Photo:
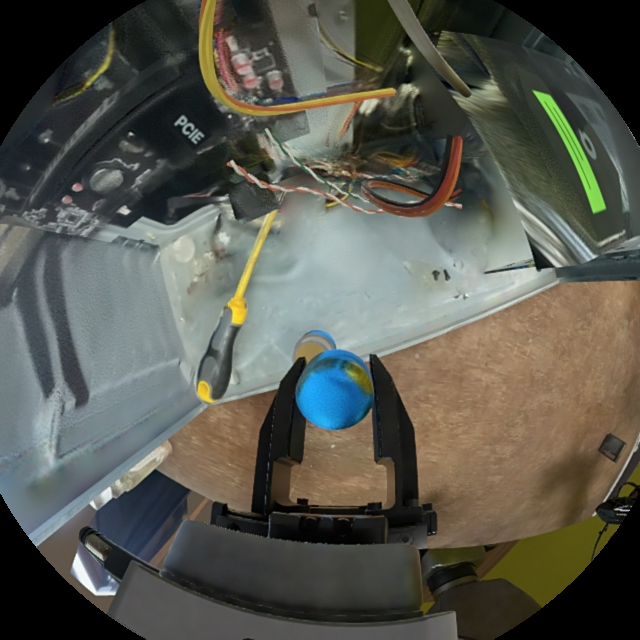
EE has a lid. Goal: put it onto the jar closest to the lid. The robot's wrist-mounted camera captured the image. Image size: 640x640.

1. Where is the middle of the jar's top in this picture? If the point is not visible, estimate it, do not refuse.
(311, 359)

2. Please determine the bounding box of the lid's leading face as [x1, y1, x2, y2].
[302, 348, 371, 411]

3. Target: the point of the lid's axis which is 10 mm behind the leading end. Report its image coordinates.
(335, 390)

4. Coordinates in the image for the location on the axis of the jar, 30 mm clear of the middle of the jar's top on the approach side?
(304, 372)

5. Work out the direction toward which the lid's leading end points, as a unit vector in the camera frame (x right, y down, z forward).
[0.12, -0.15, 0.98]

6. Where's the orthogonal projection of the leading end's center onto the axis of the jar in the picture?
(298, 384)

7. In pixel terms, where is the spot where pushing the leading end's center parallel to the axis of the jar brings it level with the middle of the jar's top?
(338, 357)

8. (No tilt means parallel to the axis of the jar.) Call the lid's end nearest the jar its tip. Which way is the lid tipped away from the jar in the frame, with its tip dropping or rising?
rising

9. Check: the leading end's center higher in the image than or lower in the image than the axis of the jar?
Higher

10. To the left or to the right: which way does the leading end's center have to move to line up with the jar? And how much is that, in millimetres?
18.5 mm left

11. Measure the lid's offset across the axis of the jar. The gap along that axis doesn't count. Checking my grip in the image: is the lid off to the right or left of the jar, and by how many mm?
Right, 18.5 mm
